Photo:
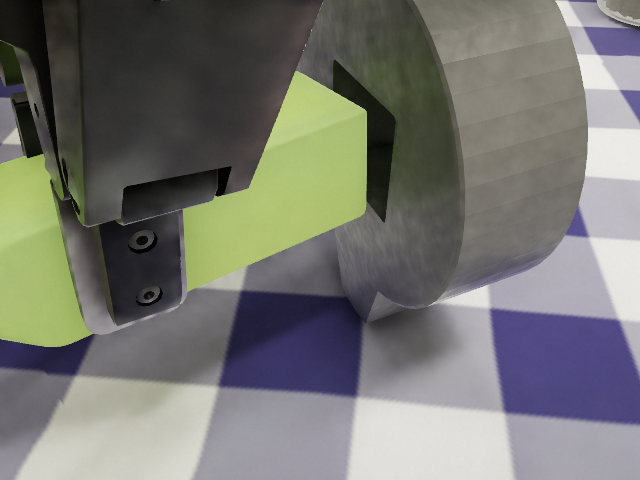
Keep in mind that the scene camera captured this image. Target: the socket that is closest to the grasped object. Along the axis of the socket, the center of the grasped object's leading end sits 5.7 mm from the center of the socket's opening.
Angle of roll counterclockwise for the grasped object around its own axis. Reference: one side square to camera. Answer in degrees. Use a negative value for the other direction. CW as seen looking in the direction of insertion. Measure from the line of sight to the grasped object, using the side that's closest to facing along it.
-33

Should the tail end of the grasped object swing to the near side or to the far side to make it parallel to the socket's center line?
far side

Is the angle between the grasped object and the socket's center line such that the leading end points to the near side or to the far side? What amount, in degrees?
far side, 7 degrees

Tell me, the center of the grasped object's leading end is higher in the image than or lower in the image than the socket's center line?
higher

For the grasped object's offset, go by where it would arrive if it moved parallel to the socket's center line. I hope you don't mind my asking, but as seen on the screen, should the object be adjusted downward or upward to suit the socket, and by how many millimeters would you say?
Downward, 1.7 mm

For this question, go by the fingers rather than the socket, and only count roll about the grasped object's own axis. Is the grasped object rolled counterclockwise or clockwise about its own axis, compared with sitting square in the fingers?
counterclockwise

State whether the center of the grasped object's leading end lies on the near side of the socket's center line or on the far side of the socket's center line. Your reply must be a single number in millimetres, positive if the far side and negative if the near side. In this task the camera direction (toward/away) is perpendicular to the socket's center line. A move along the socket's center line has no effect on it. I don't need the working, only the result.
1.3

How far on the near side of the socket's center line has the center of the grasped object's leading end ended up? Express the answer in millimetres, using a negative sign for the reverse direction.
-1.3

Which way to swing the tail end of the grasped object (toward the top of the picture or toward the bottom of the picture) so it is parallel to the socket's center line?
up

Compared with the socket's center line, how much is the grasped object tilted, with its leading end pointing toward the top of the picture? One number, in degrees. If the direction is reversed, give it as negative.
6

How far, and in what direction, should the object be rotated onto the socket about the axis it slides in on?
5 degrees clockwise

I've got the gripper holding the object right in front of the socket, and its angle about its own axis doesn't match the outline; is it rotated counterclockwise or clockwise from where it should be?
It's rotated 5° counterclockwise from where it should be.

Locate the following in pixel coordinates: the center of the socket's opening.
(359, 140)

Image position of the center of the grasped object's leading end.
(336, 139)

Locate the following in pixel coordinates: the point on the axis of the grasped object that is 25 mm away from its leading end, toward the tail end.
(253, 170)

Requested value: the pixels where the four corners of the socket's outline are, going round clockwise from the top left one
(332, 55), (395, 118), (386, 225), (332, 157)

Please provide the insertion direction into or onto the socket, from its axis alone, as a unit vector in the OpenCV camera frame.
[0.92, -0.28, 0.29]

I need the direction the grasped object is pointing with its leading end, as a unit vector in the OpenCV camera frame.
[0.84, -0.38, 0.39]

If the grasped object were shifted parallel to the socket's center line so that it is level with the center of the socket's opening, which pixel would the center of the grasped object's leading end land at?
(356, 134)

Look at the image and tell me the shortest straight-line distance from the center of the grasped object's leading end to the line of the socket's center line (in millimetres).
2.1 mm
